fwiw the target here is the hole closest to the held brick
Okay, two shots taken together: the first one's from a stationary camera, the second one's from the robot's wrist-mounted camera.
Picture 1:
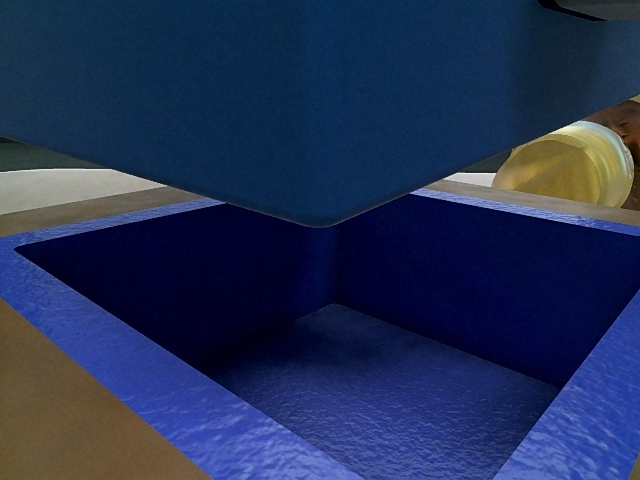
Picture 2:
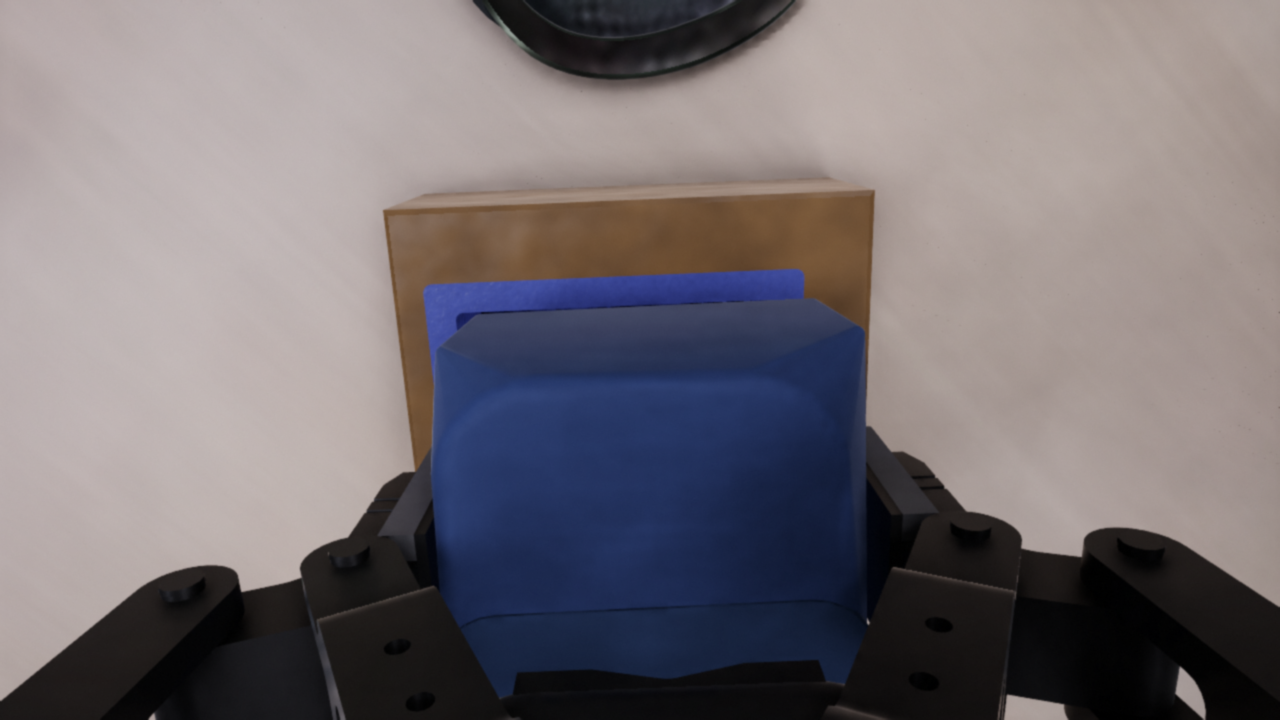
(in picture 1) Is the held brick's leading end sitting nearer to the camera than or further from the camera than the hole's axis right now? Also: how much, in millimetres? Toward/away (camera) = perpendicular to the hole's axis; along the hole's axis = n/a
further, 0.8 mm

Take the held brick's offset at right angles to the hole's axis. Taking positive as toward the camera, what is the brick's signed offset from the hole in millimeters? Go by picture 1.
-0.8 mm

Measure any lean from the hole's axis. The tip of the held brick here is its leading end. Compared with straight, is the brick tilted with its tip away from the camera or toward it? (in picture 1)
It's tilted with its tip away from the camera.

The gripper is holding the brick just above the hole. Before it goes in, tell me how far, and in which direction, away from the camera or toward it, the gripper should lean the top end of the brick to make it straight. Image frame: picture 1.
4 degrees, away from the camera

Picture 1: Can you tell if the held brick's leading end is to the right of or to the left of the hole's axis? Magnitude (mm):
left, 7.4 mm

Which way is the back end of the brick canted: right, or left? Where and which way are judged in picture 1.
It's canted left.

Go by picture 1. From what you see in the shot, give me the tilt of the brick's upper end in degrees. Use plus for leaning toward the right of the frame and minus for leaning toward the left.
-2°
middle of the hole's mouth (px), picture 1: (356,245)
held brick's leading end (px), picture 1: (305,108)
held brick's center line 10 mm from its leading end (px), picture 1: (302,25)
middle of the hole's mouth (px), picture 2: (622,457)
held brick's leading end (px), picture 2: (653,473)
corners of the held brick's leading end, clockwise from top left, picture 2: (472,313), (818,297), (818,619), (501,635)
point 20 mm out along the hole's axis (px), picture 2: (623,497)
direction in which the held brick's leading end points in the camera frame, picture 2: [-0.01, -0.21, 0.98]
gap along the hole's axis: 18.6 mm
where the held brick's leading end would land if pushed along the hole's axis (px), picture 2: (649,438)
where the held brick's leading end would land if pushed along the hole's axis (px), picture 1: (304,242)
